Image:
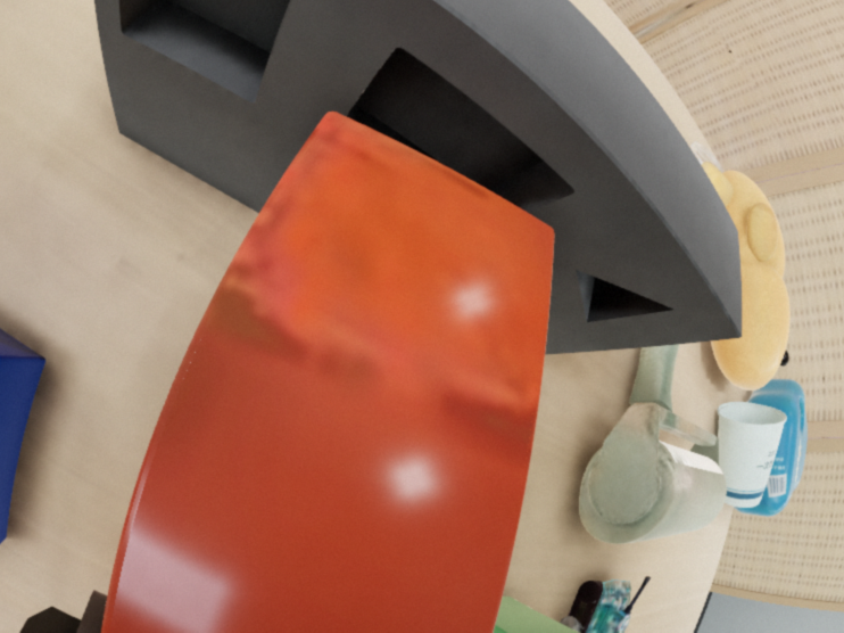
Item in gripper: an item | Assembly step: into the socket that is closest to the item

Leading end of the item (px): (408, 223)
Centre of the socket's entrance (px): (440, 162)
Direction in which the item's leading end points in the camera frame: [0.23, -0.84, 0.48]
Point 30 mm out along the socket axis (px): (379, 304)
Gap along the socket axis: 15 mm
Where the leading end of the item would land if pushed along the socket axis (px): (437, 160)
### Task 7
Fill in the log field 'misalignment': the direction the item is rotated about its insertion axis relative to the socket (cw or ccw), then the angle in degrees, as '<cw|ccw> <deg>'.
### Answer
ccw 10.7
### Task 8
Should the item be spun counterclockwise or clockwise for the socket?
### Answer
Clockwise
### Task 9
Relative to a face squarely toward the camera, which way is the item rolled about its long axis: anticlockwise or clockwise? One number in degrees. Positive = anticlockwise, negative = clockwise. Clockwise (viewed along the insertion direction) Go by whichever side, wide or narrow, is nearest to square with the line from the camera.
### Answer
-10.2
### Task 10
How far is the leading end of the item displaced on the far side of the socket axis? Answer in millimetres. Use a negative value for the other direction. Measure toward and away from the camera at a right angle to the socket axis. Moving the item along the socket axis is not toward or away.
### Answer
0
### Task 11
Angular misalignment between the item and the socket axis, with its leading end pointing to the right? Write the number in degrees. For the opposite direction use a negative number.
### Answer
-3.4
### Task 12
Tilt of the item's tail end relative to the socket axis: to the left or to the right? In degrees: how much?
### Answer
3.4° right
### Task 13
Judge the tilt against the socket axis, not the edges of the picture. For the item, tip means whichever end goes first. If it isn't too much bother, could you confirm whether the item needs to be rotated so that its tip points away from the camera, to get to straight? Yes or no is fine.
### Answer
No
